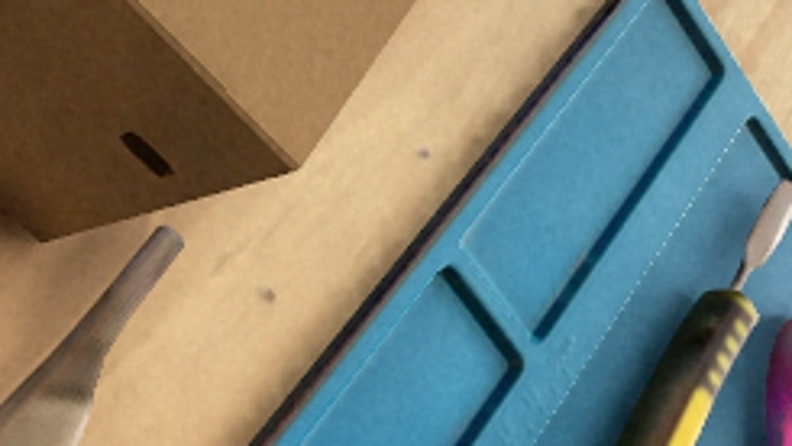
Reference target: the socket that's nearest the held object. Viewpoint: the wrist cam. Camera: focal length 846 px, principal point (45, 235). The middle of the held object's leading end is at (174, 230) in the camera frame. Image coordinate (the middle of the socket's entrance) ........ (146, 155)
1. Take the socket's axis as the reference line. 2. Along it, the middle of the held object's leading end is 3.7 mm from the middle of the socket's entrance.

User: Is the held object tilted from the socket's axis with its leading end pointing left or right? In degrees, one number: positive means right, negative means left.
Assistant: 0

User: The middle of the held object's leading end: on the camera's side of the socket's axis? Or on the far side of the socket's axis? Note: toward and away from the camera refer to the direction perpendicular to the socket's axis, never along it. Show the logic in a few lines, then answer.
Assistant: Leading end at (174, 230), socket at (146, 155)
Gap along the axis ≈ 3.7 mm
Pushed straight in, it lands at (193, 205)
Its miss has a component of 12.8 px away from the camera
Scale that way ≈ 4.3 px/mm
Offset = 12.8 / 4.3 = 3.0 mm
Answer: Far side

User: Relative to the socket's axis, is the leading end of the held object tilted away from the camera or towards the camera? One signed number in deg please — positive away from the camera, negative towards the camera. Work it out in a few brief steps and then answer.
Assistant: If it were straight, the held object would be seen about 66° from end-on
It's seen about 73° from end-on
Its back end leans 73 - 66 = 7° away from the camera, so its leading end points towards the camera
Answer: -7
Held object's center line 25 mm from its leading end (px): (30, 424)
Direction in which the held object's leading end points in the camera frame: [0.60, -0.77, 0.19]
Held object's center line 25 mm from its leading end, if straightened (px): (33, 424)
